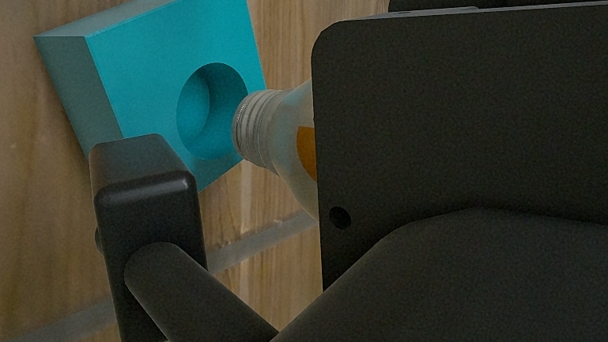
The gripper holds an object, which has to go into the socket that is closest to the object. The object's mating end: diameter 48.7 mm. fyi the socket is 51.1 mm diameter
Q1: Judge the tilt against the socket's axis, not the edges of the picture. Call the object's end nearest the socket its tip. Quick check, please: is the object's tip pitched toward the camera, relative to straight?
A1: No
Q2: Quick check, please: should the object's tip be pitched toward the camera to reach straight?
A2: Yes
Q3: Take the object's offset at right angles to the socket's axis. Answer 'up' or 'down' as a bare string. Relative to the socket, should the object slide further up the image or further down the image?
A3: up
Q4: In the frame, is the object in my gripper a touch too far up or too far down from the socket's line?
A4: down
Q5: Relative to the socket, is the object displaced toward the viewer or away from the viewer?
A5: Toward the viewer
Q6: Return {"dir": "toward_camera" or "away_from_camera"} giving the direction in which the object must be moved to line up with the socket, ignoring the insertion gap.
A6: {"dir": "away_from_camera"}
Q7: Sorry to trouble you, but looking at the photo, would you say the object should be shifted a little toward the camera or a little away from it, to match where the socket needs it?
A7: away
